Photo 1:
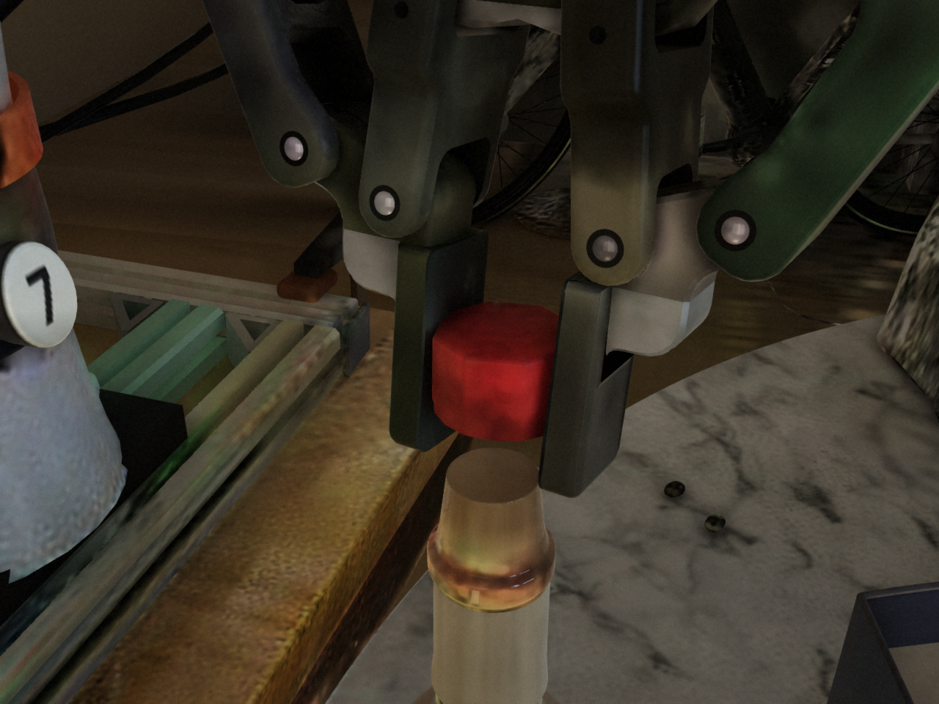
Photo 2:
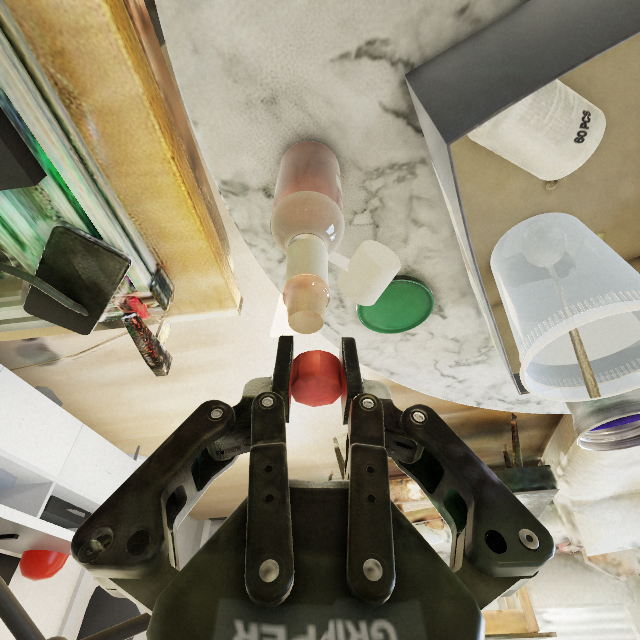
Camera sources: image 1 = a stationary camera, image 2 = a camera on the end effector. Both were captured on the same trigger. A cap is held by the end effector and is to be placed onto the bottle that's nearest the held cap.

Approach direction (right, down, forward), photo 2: [-0.01, -0.73, 0.69]
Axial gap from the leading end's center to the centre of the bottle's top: 22 mm
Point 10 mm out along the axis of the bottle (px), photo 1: (493, 431)
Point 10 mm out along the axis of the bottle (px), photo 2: (305, 337)
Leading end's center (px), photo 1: (503, 405)
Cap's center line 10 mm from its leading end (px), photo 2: (316, 383)
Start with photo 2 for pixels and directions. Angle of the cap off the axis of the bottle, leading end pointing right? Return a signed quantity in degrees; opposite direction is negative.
0
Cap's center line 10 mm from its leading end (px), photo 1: (505, 353)
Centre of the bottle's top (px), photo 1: (493, 474)
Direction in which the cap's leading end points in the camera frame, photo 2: [0.00, -0.68, 0.73]
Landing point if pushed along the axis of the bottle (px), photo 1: (501, 504)
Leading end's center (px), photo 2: (316, 367)
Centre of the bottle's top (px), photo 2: (306, 322)
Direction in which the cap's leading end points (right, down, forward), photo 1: [-0.02, 0.89, 0.45]
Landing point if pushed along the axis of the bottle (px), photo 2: (316, 332)
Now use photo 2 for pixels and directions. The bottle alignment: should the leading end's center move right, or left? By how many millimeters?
Left, 5 mm
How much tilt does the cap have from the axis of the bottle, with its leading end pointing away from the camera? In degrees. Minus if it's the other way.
4
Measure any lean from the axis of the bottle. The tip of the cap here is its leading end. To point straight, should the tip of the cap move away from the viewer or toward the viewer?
toward
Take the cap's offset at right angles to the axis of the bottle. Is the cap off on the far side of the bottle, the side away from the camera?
Yes
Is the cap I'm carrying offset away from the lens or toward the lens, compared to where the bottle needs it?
It's offset away from the lens.
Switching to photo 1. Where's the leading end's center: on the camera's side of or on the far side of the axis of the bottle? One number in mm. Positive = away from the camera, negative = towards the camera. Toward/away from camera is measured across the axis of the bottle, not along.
-9
